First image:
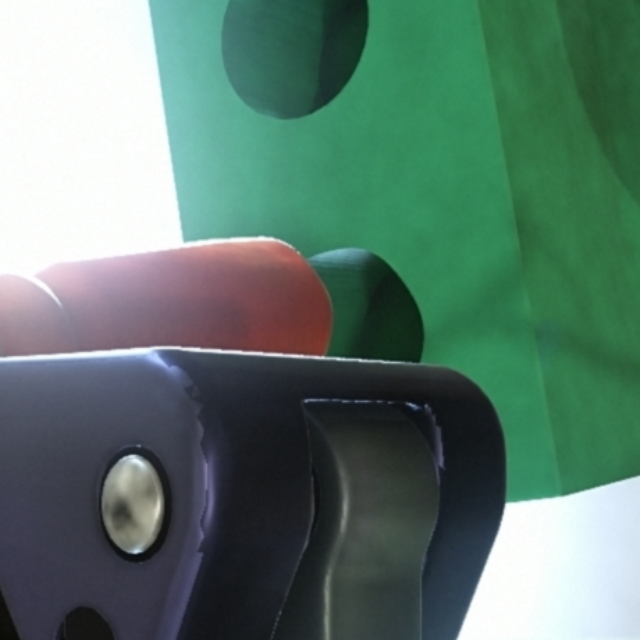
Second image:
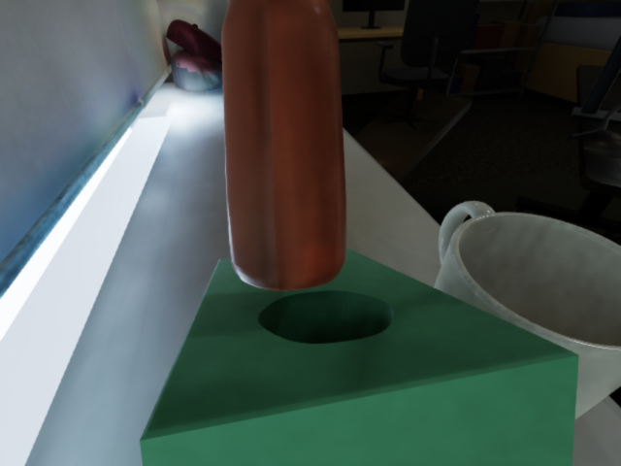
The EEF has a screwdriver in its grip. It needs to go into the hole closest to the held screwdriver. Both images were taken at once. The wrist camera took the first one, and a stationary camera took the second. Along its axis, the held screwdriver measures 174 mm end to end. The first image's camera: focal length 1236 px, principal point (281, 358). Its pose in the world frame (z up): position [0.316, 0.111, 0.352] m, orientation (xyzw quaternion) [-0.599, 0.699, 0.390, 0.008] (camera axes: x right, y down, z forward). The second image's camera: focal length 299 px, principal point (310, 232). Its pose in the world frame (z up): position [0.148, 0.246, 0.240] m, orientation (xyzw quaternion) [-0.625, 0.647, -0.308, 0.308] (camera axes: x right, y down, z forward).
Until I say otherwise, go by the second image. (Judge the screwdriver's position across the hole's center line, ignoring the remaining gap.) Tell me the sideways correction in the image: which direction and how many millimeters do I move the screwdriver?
Right, 9.6 mm

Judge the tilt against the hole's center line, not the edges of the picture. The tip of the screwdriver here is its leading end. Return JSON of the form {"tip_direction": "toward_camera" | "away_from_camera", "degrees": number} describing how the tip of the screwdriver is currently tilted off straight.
{"tip_direction": "away_from_camera", "degrees": 6}

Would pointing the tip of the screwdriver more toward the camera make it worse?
No

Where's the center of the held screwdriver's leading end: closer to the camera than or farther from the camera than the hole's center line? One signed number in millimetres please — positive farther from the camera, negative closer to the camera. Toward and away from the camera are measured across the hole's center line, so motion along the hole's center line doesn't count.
4.4

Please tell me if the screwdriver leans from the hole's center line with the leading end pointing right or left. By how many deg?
1° left
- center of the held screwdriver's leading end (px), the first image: (272, 318)
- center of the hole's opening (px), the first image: (341, 341)
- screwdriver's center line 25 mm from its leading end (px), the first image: (196, 330)
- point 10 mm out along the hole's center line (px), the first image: (314, 341)
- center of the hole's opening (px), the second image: (325, 311)
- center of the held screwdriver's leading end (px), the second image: (290, 272)
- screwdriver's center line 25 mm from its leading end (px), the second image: (287, 187)
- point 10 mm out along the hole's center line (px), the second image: (324, 277)
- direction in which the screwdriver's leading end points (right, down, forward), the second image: [0.03, 0.98, 0.21]
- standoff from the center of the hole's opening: 10.7 mm
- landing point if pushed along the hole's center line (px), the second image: (292, 307)
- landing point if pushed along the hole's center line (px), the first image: (301, 319)

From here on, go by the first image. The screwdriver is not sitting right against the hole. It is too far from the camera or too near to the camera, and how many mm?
Too far from the camera, by 9.7 mm.

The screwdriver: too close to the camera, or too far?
Too far
